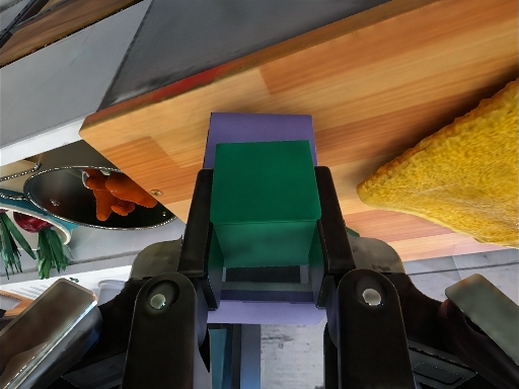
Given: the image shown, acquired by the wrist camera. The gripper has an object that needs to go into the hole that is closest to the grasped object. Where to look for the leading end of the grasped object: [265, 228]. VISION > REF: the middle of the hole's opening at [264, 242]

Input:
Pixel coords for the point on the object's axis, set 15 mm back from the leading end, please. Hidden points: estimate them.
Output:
[264, 205]

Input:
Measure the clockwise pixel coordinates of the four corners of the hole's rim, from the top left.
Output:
[226, 206], [303, 208], [308, 283], [220, 281]

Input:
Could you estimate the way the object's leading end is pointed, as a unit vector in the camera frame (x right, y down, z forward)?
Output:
[0.03, 0.58, 0.81]

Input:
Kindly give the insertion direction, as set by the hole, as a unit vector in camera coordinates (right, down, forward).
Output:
[-0.02, 0.56, 0.82]

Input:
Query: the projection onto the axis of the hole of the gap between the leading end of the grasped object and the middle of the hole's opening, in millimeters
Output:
4.2

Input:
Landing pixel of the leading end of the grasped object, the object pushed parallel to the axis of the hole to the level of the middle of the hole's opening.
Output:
[265, 233]

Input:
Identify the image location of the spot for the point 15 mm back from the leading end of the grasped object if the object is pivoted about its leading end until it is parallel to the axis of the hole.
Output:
[267, 206]

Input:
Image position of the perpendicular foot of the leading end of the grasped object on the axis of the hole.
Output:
[265, 236]

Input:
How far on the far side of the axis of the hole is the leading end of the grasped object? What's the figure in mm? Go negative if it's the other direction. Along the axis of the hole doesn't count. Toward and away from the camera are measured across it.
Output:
3.3

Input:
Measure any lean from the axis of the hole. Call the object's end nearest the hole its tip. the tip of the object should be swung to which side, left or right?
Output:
left

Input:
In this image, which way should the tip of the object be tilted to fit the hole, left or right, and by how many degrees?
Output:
Left, 3.4 degrees

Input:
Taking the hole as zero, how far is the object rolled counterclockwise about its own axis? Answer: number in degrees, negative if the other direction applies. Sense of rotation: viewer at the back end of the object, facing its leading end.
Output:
2.1

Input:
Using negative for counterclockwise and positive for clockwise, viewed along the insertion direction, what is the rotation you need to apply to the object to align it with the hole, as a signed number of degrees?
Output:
+2.1°

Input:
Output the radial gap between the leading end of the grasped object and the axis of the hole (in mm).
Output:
3.3
